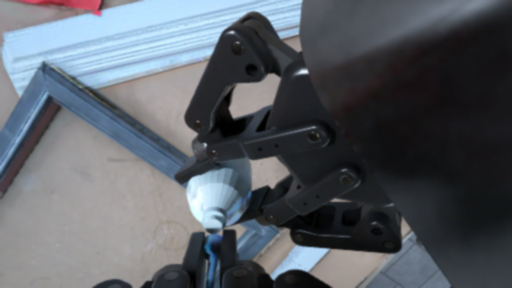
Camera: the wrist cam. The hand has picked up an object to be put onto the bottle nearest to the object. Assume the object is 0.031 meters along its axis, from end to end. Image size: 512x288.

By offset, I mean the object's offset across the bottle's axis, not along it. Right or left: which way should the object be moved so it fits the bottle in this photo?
left

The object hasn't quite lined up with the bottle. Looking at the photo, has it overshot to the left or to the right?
It has overshot to the right.

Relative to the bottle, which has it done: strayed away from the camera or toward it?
away

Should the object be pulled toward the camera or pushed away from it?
pulled

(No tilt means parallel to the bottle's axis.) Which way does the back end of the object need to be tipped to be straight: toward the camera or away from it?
The back end needs to be tipped away from the camera.
